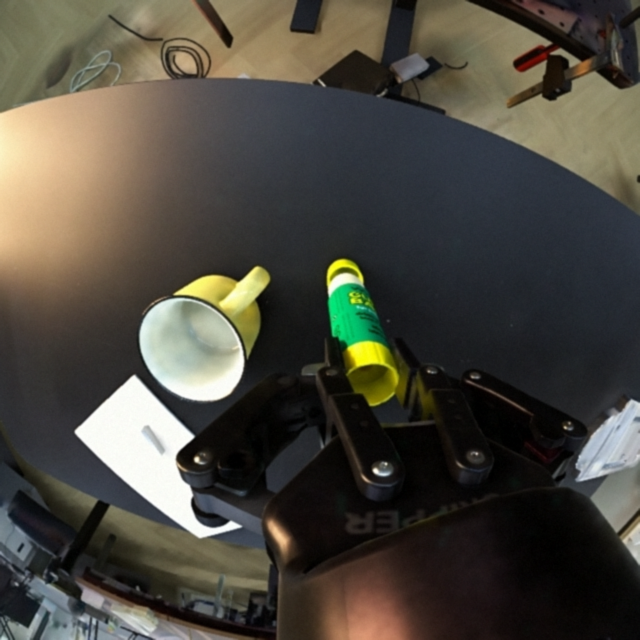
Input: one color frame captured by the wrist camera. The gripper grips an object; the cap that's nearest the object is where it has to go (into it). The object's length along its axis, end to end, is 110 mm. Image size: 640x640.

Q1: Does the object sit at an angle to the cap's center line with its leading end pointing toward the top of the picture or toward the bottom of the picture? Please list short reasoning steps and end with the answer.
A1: Leading end at (345, 287)
50 mm back along its center line: (354, 321)
If it were straight, that would be at (349, 309)
The difference has a component of 12.4 px toward the bottom of the picture
At about 1.49 px/mm, that's 12.4 / 1.49 = 8.3 mm
Its tail end leans asin(8.3 / 50) = 10° that way, so its leading end points toward the top of the picture
Answer: Up
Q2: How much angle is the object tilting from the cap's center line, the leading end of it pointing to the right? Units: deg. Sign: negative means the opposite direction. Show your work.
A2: Leading end at (345, 287)
50 mm back along its center line: (354, 321)
If it were straight, that would be at (349, 309)
The difference has a component of 5.2 px to the right
At about 1.59 px/mm, that's 5.2 / 1.59 = 3.3 mm
Its tail end leans asin(3.3 / 50) = 4° that way, so its leading end points to the left
Answer: -4
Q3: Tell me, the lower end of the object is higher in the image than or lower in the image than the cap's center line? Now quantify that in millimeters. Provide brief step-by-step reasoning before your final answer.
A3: Leading end at (345, 287), cap at (345, 282)
Gap along the axis ≈ 26.3 mm
Pushed straight in, it lands at (344, 279)
Its miss has a component of 3.1 px toward the top of the picture
Scale that way ≈ 1.14 px/mm
Offset = 3.1 / 1.14 = 2.7 mm
Answer: Higher, 2.7 mm
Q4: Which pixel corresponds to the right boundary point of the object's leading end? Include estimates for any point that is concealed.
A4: (361, 287)
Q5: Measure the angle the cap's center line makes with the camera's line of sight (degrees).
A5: 15 degrees
